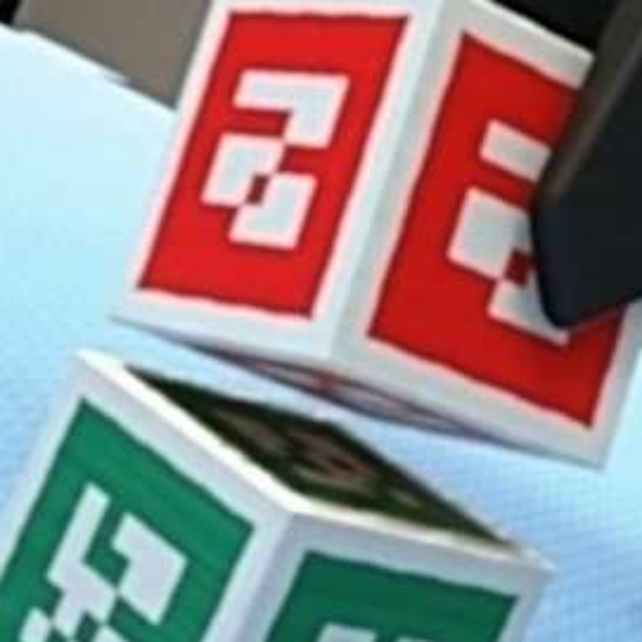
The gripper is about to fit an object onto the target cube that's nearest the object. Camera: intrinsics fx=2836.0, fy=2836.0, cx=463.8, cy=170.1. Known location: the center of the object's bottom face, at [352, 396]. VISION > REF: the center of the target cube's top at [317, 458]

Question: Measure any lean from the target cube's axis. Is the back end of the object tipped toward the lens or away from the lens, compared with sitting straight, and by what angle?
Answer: Away from the lens, 14°

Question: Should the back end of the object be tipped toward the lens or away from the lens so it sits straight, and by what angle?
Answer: Toward the lens, 14°

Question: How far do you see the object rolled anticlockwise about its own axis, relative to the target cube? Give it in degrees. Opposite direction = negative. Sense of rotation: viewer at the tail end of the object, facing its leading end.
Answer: -7

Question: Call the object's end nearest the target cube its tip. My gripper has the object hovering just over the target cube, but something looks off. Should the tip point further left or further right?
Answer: Further left.

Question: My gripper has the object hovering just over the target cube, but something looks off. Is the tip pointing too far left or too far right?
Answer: Too far right.

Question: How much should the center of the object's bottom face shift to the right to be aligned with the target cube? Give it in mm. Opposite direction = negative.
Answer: 0

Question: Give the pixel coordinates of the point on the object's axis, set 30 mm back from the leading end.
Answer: [455, 75]

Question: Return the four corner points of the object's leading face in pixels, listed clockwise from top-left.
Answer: [104, 319], [322, 362], [605, 474], [377, 423]

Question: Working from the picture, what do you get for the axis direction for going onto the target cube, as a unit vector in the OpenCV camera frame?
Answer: [-0.42, 0.91, 0.07]

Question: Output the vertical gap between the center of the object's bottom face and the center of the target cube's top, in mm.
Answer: 6 mm

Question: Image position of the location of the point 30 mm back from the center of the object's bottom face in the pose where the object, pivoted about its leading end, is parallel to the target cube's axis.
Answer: [495, 84]

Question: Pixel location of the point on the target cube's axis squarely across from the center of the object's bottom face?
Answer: [347, 394]

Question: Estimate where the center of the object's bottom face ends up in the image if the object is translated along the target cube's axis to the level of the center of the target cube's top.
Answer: [323, 459]
